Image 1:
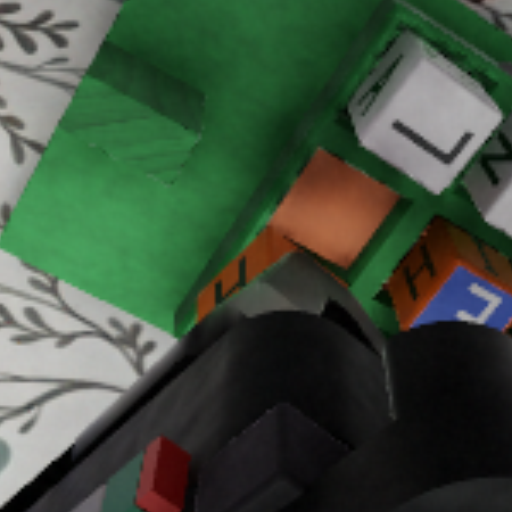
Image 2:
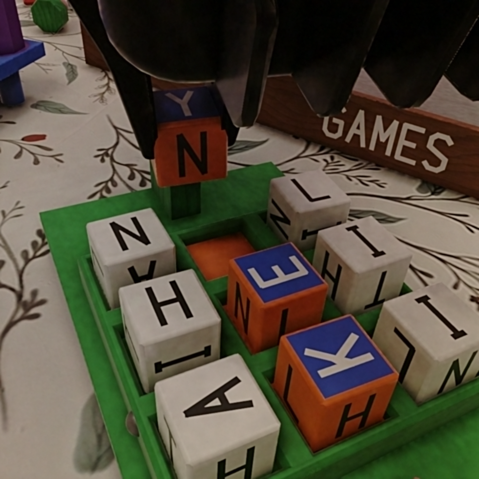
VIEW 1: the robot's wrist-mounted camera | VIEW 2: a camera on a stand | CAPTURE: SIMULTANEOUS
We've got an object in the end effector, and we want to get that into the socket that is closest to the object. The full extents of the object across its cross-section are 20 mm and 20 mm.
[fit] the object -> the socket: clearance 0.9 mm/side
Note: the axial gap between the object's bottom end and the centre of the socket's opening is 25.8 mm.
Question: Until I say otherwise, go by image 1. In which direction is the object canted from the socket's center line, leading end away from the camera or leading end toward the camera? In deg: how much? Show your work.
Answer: If it were straight, the object would be seen about 31° from end-on
It's seen about 34° from end-on
Its tail end leans 34 - 31 = 3° away from the camera, so its leading end points toward the camera
So: 3° toward
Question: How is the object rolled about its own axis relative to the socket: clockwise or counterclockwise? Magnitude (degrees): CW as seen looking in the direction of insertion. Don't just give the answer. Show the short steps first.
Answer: Across its leading end, its midline runs from [236, 324] to [310, 254]
Matched to the socket, that would run from [243, 328] to [302, 249]
So it's rolled about 10° clockwise
So: 10° clockwise
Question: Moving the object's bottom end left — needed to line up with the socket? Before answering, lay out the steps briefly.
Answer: Leading end at [272, 290], socket at [335, 218]
Gap along the axis ≈ 25.8 mm
Pushed straight in, it lands at [268, 225]
Its miss has a component of 67.6 px left
Scale that way ≈ 4.86 px/mm
Offset = 67.6 / 4.86 = 13.9 mm
So: no
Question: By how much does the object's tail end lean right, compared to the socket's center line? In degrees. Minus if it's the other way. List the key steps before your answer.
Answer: Leading end at [272, 290]
10 mm back along its center line: [275, 323]
If it were straight, that would be at [274, 320]
The difference has a component of 0.2 px right
At about 5.86 px/mm, that's 0.2 / 5.86 = 0.0 mm
Its tail end leans asin(0.0 / 10) = 0° that way
So: 0
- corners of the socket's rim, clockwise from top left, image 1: [318, 145], [413, 200], [350, 285], [257, 236]
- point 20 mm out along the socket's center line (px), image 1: [345, 266]
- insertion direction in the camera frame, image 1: [-0.01, -0.46, 0.89]
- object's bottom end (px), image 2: [186, 165]
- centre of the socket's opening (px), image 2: [225, 246]
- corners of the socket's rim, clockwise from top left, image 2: [178, 234], [242, 217], [275, 259], [206, 280]
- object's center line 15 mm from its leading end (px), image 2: [184, 120]
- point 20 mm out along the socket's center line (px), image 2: [227, 195]
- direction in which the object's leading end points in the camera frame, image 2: [-0.03, 0.74, 0.67]
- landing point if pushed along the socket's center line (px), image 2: [188, 233]
